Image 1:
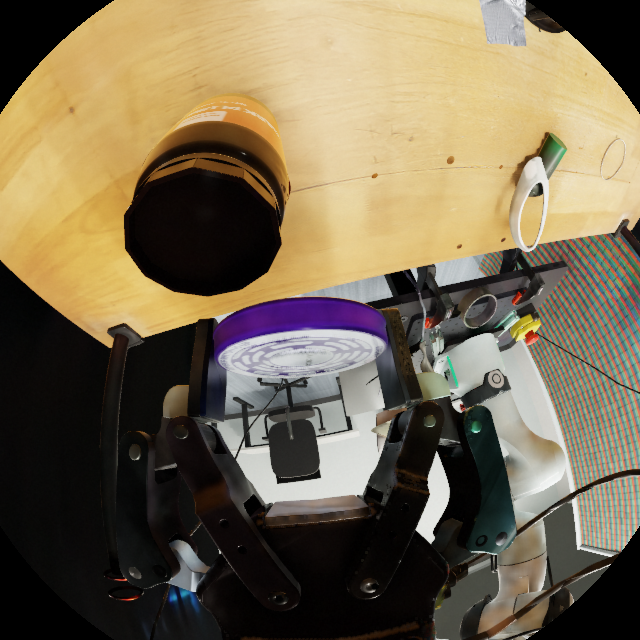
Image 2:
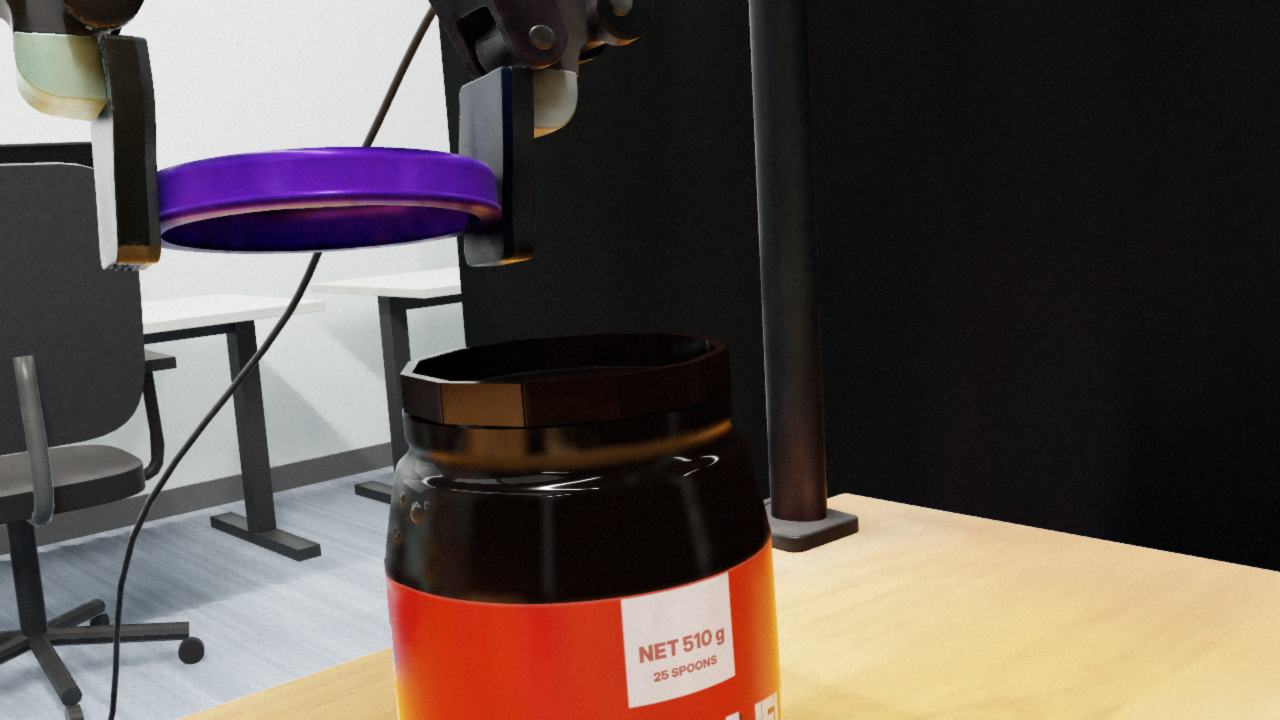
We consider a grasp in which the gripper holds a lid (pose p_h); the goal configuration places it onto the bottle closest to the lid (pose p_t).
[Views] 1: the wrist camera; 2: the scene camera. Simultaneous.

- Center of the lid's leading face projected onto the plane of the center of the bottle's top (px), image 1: (292, 288)
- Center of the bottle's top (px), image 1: (199, 244)
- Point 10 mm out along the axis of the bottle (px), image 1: (195, 264)
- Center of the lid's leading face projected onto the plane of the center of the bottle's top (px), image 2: (338, 360)
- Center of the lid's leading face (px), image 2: (325, 230)
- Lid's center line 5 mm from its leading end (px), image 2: (323, 204)
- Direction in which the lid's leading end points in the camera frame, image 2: [0.09, 1.00, -0.02]
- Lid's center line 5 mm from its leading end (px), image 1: (301, 350)
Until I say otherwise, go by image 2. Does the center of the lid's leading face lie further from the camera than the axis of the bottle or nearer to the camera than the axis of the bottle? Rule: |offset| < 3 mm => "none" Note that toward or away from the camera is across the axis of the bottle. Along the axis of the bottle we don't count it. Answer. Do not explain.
Further
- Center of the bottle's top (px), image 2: (564, 354)
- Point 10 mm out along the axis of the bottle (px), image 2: (560, 299)
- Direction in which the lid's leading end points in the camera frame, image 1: [-0.10, -0.91, 0.40]
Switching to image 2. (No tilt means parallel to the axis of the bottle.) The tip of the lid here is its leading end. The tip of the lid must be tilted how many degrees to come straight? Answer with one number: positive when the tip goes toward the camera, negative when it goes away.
-10°
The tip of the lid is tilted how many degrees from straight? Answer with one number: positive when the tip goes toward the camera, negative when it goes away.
+10°
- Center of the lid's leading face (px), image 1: (300, 337)
